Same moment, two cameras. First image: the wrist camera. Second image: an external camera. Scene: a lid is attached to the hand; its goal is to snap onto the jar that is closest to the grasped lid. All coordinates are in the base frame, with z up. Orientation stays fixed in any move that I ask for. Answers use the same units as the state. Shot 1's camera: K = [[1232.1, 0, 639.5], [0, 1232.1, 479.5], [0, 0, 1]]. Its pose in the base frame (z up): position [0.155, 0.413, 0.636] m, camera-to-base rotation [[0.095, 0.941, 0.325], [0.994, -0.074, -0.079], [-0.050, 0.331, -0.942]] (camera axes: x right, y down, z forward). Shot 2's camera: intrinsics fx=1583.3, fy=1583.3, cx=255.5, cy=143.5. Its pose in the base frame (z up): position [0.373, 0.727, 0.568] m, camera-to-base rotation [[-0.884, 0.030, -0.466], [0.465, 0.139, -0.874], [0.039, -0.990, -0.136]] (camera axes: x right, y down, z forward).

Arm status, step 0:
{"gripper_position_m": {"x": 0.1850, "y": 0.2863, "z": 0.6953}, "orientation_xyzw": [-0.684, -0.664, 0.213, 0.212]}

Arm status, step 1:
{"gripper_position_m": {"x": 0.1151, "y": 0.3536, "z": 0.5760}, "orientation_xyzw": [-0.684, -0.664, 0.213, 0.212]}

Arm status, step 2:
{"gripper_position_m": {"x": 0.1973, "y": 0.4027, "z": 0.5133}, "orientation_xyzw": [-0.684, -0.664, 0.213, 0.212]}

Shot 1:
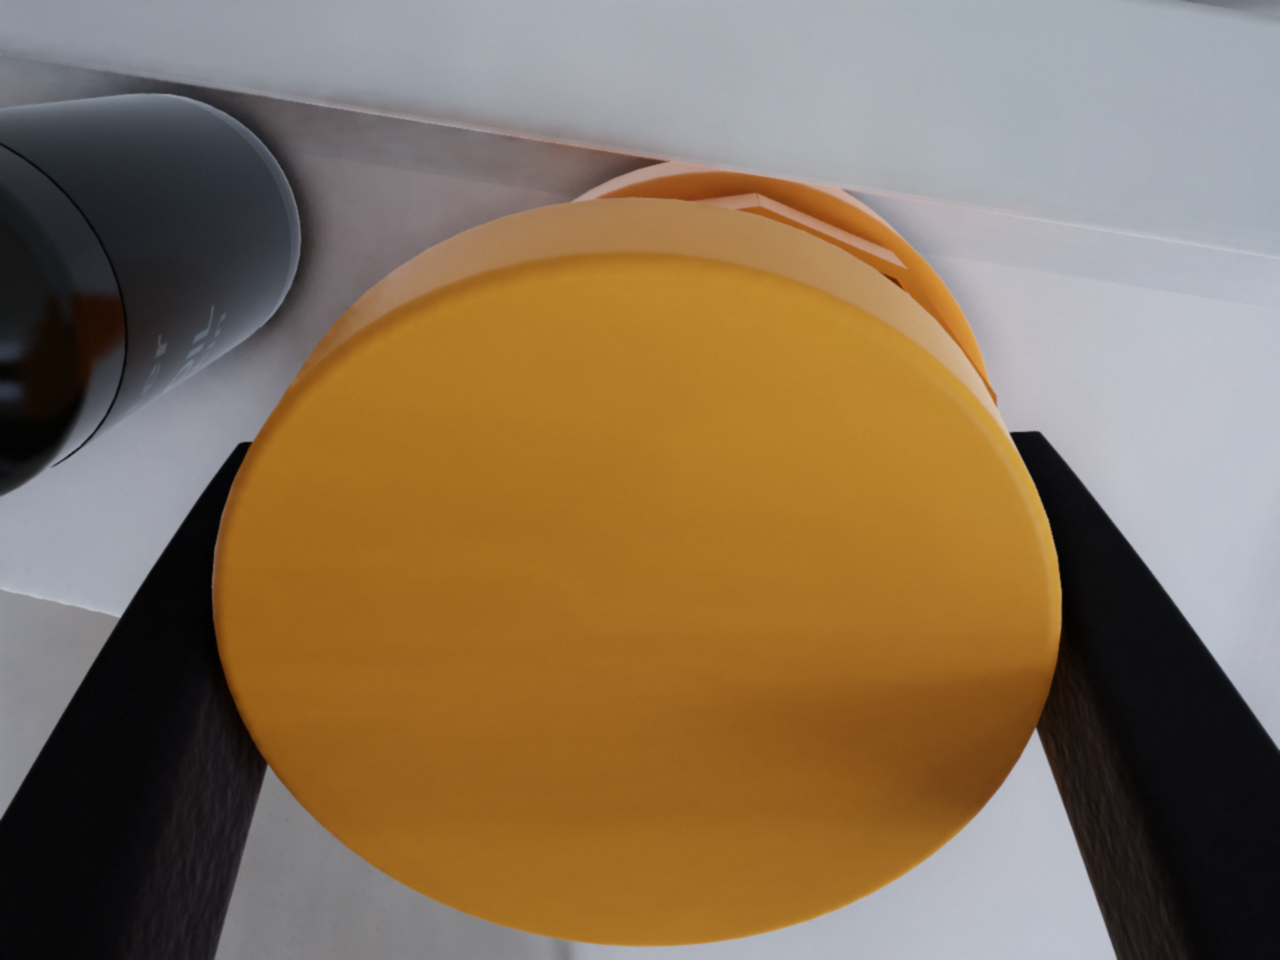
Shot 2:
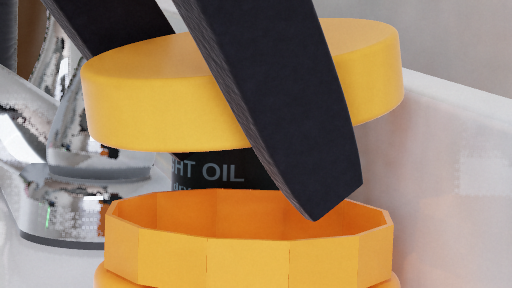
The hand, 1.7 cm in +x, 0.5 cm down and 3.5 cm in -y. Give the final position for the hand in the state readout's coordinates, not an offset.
{"x": 0.2143, "y": 0.3677, "z": 0.5083}
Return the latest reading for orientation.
[-0.684, -0.664, 0.213, 0.212]
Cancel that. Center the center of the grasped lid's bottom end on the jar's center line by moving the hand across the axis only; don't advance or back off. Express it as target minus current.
{"x": 0.0021, "y": 0.0073, "z": 0.0000}
